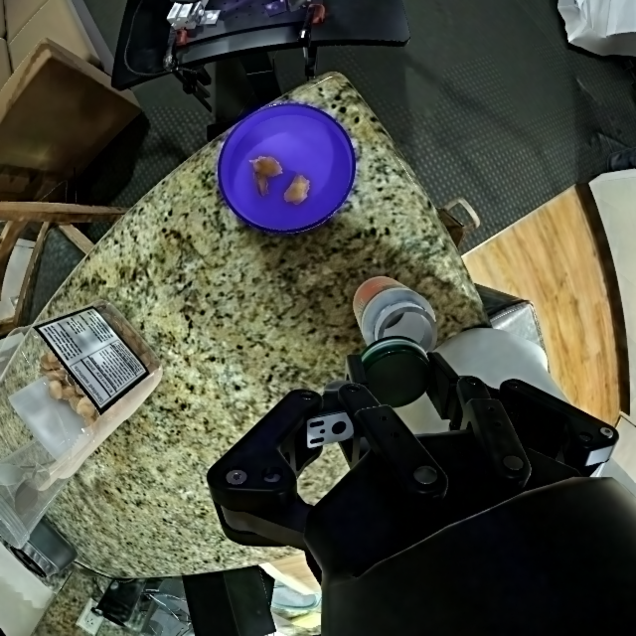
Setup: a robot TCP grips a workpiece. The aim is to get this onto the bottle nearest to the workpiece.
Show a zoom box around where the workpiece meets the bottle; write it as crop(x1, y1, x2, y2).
crop(280, 230, 480, 430)
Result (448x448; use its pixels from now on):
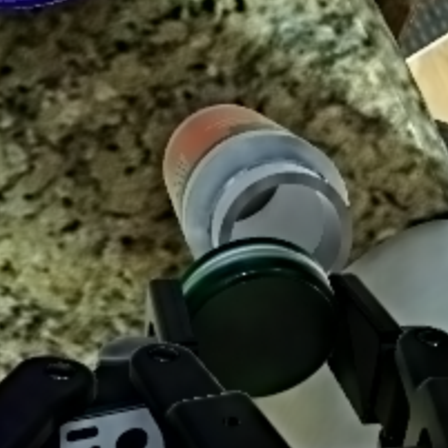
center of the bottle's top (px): (287, 240)
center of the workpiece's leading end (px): (250, 305)
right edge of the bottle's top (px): (353, 240)
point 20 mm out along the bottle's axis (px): (307, 265)
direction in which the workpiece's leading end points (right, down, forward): [0.02, -0.46, 0.89]
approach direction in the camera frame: [0.03, -0.24, 0.97]
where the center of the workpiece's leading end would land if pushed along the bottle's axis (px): (237, 279)
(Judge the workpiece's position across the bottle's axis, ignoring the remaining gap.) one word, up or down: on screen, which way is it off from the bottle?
down
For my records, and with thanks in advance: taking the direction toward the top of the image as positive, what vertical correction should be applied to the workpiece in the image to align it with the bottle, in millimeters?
+11.1 mm
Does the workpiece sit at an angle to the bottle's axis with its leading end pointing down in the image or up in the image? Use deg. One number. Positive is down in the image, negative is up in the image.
-14
